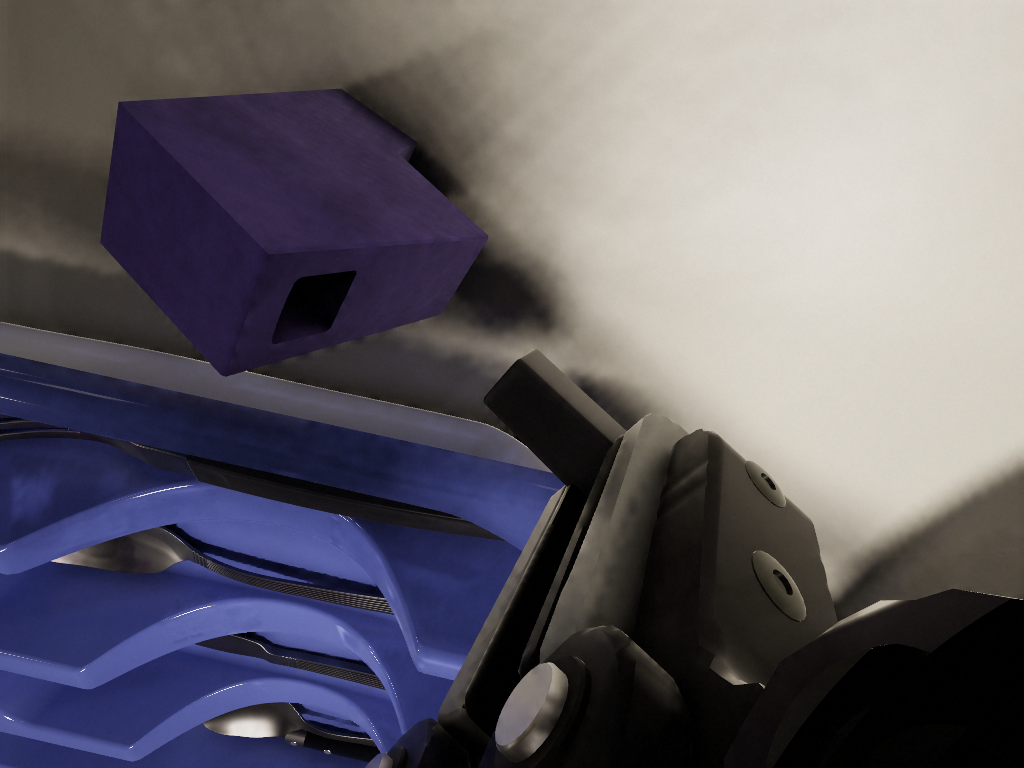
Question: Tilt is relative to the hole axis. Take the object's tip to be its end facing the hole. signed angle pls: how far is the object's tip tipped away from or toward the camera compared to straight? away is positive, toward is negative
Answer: -4.5°
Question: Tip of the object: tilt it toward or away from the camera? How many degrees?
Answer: Away, 4.5°
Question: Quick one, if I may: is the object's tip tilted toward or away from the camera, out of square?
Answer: Toward
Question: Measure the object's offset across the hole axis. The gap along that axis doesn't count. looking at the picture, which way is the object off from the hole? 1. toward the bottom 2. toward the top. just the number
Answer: 2
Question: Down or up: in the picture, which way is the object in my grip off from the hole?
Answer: up
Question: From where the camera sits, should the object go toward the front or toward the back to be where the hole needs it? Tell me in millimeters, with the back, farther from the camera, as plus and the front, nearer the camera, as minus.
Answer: -6.6 mm
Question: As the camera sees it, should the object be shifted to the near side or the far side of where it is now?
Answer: the near side
